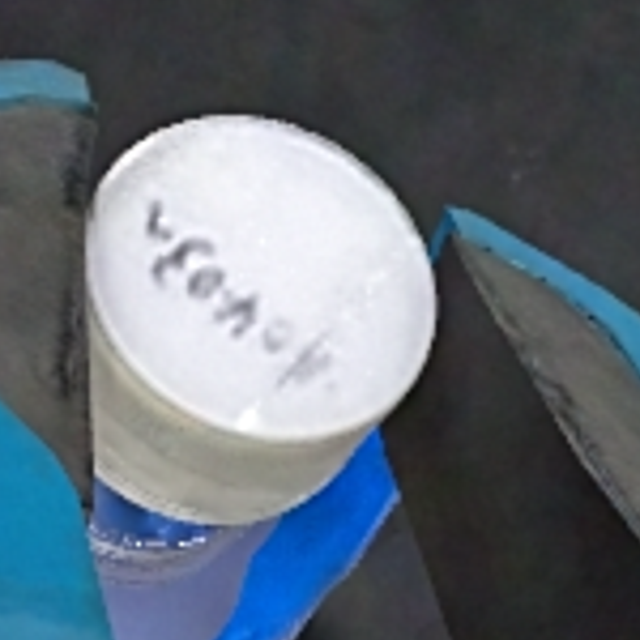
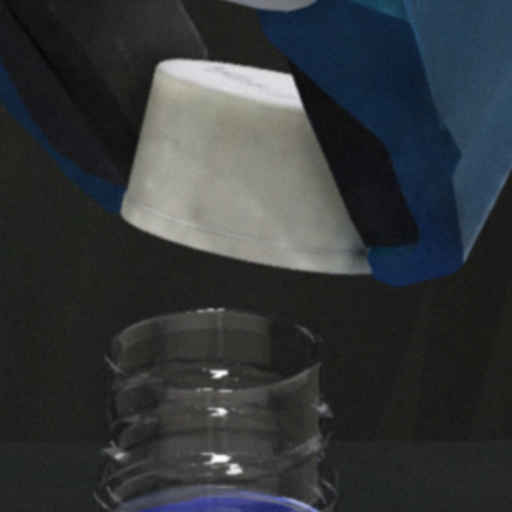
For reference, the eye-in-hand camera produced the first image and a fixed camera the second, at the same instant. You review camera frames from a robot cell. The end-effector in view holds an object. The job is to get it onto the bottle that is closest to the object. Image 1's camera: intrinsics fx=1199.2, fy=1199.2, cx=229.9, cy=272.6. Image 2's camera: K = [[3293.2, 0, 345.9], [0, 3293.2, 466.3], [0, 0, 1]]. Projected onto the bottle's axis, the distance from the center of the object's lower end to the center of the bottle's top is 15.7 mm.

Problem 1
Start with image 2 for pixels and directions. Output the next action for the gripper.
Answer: Tilt the object's rear end 12 degrees left and 11 degrees toward the camera, pivoting on its bottom. Move the object 6 mm left and 4 mm toward the camera. Then push it straight on.
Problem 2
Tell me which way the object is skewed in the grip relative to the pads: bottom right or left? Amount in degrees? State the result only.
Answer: 0 degrees
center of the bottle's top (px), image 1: [157, 424]
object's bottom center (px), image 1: [207, 359]
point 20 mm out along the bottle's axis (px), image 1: [174, 401]
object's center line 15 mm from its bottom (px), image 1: [243, 303]
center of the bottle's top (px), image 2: [214, 346]
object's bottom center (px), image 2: [253, 239]
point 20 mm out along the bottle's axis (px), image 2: [213, 222]
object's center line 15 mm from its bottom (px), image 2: [273, 142]
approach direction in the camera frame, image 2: [-0.01, 0.91, 0.42]
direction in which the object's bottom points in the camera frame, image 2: [-0.20, 0.95, 0.22]
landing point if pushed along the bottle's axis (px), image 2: [254, 336]
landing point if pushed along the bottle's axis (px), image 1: [191, 381]
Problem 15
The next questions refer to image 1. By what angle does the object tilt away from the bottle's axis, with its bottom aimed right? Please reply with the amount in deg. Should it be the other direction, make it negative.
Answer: -7
